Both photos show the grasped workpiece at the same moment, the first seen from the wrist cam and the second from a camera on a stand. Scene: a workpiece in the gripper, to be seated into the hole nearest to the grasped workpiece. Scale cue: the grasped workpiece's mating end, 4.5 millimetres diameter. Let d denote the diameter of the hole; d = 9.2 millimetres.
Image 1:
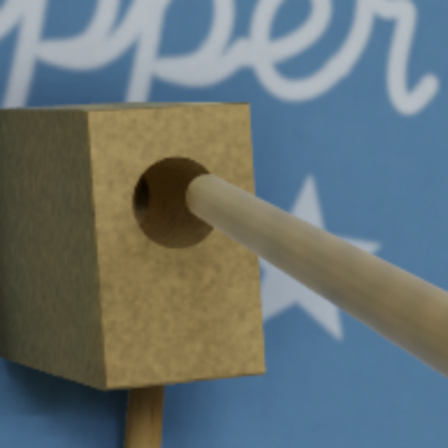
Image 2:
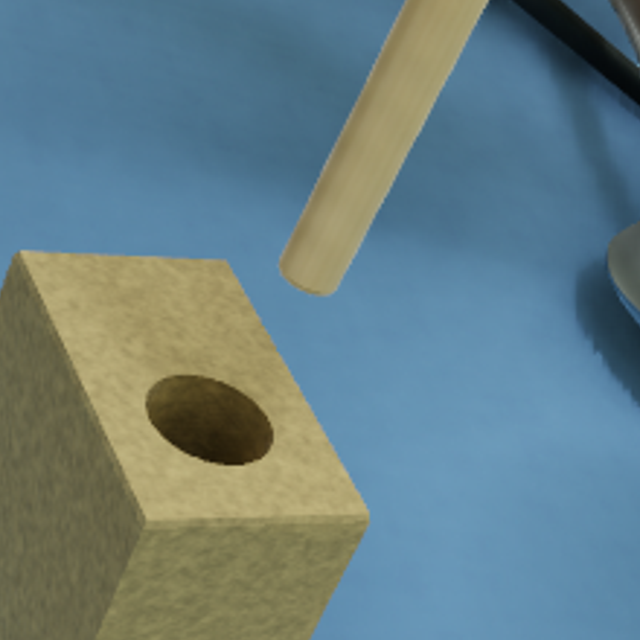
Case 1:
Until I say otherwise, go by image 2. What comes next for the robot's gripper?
Tilt the workpiece's back end 2 degrees to the left and 8 degrees toward the viewer, pivoting on its leading end. Move the workpiece 2 mm to the left. Then push it straight in.
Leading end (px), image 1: (206, 195)
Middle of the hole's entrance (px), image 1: (177, 203)
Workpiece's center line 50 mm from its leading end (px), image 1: (352, 279)
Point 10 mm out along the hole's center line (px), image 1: (211, 206)
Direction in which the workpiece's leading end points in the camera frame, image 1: [-0.37, -0.22, 0.90]
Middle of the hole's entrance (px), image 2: (209, 419)
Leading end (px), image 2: (304, 281)
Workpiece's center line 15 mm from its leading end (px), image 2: (404, 83)
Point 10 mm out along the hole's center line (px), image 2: (259, 306)
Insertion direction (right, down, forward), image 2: [-0.38, 0.75, 0.54]
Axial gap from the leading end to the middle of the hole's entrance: 13 mm
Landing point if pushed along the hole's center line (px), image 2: (237, 431)
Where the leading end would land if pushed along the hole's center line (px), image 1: (161, 191)
